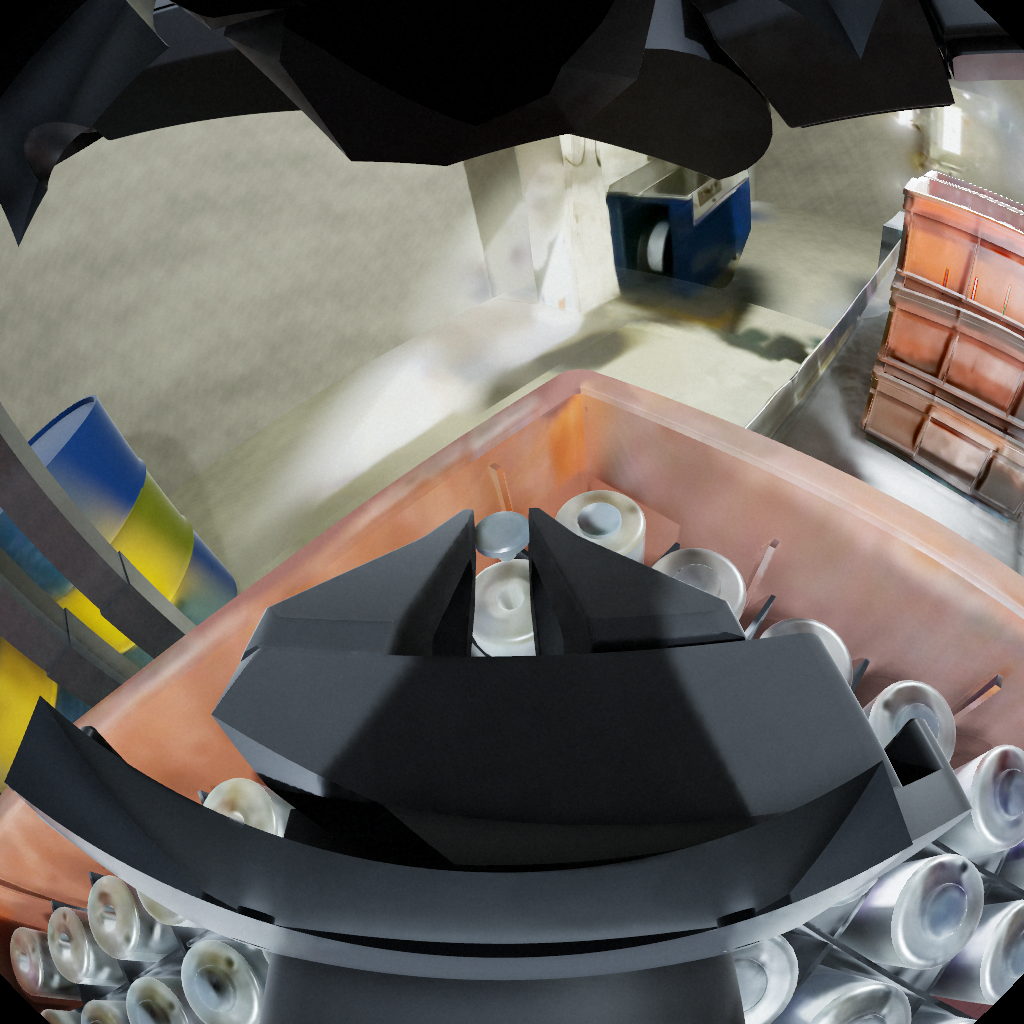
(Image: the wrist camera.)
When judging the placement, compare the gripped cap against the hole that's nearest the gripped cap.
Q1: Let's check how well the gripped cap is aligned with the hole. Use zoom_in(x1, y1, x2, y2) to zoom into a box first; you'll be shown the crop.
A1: zoom_in(480, 520, 610, 650)
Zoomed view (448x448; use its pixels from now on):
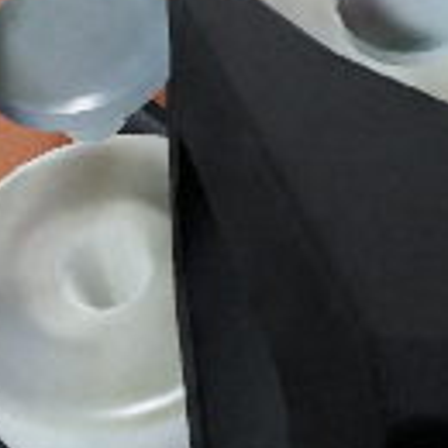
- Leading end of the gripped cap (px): (94, 119)
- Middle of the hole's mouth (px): (104, 268)
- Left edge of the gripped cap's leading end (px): (62, 128)
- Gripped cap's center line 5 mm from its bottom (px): (82, 75)
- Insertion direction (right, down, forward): [0.18, 0.68, 0.71]
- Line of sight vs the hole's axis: 35°
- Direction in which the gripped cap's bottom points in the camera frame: [0.17, 0.74, 0.65]
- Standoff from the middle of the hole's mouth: 25.6 mm
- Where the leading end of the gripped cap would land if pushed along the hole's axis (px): (146, 289)
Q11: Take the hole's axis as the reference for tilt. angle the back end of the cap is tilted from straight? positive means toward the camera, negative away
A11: -4°
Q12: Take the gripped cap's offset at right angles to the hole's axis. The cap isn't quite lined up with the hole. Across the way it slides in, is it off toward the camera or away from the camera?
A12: toward
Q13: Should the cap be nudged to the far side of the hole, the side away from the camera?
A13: Yes
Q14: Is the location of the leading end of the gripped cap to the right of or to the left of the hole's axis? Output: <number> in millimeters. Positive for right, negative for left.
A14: 3.1
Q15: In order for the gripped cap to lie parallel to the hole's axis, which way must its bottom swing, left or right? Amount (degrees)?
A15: Right, 2°
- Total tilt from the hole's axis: 5°
